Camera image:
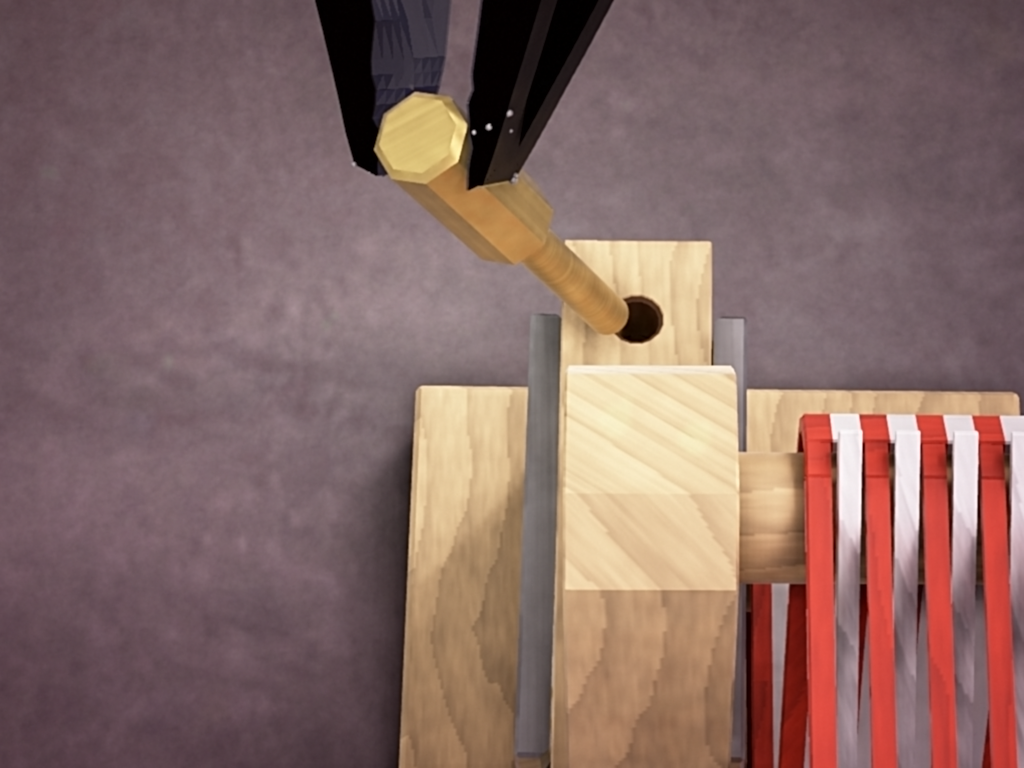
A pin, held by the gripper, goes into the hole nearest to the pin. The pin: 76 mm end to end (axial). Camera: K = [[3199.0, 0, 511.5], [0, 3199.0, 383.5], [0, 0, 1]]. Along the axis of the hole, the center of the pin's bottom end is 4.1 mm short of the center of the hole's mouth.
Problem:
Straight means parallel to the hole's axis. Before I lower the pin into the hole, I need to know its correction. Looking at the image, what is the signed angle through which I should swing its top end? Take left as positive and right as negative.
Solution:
-18°
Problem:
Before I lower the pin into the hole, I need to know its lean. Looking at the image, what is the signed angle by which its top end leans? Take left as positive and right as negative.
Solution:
18°
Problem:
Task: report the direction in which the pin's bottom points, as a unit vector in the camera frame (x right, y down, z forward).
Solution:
[0.34, 0.28, 0.90]
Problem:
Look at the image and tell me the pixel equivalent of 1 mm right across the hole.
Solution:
6.9
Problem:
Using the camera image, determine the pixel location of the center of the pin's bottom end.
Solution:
(611, 317)
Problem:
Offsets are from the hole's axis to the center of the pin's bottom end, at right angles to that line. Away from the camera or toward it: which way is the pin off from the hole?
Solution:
toward
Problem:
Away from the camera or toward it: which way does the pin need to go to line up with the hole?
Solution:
away
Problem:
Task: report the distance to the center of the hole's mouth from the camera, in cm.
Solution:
46.6 cm
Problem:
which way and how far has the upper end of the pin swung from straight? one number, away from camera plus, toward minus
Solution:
-8°
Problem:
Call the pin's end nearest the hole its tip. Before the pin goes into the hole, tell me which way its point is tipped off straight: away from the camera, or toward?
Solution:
Away
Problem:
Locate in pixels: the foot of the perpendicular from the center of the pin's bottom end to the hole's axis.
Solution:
(636, 306)
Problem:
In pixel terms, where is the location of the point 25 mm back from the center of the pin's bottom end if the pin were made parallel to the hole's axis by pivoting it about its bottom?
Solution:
(610, 237)
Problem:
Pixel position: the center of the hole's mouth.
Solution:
(636, 319)
